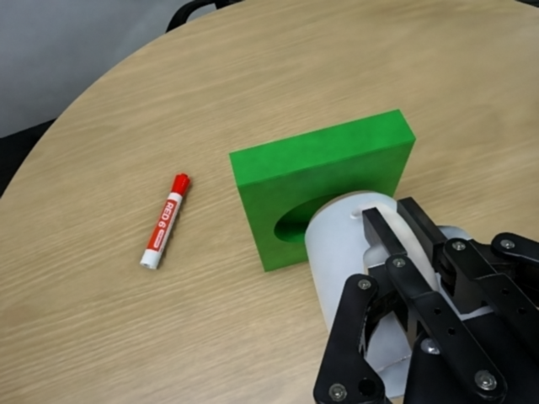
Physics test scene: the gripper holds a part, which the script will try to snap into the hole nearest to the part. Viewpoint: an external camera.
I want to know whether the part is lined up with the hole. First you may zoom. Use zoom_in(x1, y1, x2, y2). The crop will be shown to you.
zoom_in(190, 94, 500, 404)
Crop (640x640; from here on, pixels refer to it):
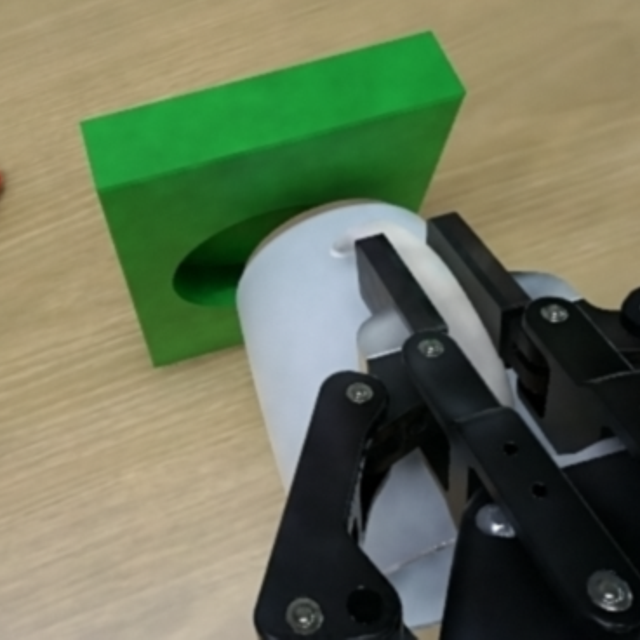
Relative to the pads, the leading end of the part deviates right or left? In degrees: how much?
Left, 0.1°
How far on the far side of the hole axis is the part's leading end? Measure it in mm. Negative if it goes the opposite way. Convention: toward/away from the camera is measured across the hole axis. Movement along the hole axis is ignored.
-9.1
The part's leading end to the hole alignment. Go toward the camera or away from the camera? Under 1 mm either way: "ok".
Away
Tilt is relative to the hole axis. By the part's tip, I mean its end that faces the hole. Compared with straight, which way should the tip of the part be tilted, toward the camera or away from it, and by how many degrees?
Toward the camera, 12.2°
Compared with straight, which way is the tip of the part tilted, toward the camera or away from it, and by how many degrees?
Away from the camera, 12.2°
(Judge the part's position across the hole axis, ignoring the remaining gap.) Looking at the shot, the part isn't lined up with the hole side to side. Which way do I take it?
Left
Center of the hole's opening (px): (268, 260)
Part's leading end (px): (327, 261)
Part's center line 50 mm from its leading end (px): (377, 367)
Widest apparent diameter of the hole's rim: 201 px
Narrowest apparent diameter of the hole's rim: 82 px
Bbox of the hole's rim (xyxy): [173, 204, 364, 306]
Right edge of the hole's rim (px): (364, 225)
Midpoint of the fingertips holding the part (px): (405, 254)
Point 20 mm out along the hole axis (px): (284, 302)
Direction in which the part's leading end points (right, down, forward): [-0.22, -0.72, 0.66]
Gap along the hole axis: 13.4 mm
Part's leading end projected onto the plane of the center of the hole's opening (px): (315, 233)
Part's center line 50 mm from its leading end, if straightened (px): (374, 379)
